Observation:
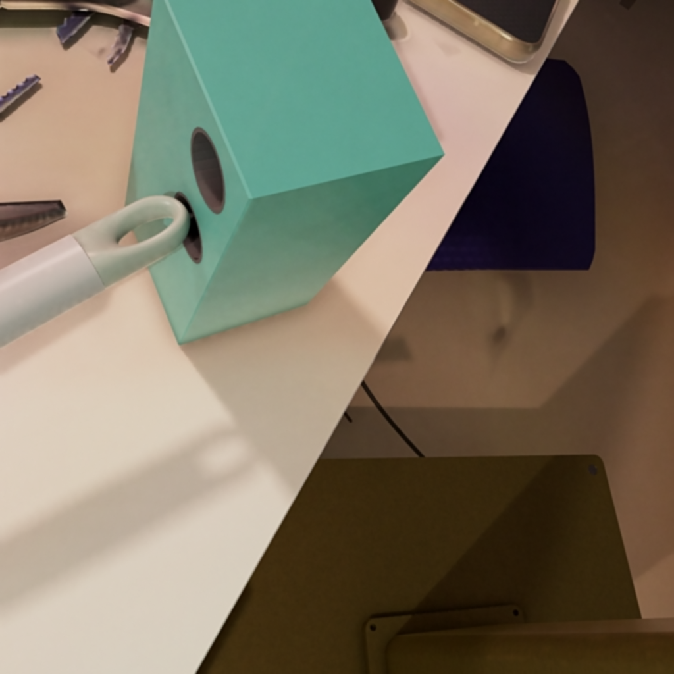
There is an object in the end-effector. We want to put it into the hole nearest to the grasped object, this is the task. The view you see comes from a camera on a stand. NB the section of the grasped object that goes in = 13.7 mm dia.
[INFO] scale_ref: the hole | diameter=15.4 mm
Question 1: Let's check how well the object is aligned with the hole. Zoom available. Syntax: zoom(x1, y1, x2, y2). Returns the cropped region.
zoom(0, 10, 360, 370)
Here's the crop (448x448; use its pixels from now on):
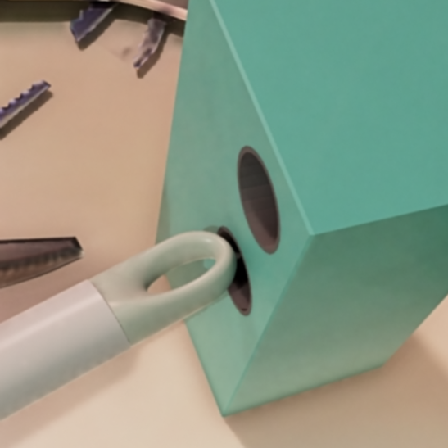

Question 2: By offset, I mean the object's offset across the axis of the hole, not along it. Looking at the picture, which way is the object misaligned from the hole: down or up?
Up

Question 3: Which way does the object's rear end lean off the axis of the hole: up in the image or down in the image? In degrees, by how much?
14 degrees down

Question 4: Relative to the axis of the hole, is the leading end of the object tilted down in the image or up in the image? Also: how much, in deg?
14 degrees up

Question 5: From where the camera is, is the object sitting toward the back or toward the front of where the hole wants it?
front

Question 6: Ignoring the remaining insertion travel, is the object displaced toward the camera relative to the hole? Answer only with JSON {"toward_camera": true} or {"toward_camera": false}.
{"toward_camera": true}
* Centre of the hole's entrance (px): [233, 271]
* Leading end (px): [231, 248]
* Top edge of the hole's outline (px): [222, 231]
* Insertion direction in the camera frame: [0.85, -0.30, 0.43]
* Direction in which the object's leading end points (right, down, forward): [0.77, -0.52, 0.35]
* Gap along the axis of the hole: 0.8 mm
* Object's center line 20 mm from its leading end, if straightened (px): [121, 273]
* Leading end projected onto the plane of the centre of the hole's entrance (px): [235, 247]
